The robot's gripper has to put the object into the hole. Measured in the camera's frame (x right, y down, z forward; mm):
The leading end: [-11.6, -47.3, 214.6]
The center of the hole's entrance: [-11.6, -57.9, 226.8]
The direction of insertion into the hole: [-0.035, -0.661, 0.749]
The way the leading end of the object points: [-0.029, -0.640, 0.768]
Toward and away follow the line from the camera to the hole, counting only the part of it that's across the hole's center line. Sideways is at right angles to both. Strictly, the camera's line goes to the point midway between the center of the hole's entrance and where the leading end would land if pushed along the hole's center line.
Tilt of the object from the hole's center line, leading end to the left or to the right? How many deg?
0.4° right

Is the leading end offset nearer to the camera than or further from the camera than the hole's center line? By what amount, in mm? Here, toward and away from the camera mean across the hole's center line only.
0.1 mm nearer

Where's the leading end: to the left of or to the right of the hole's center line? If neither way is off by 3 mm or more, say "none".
none

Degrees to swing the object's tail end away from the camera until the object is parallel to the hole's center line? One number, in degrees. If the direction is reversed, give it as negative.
+1.6
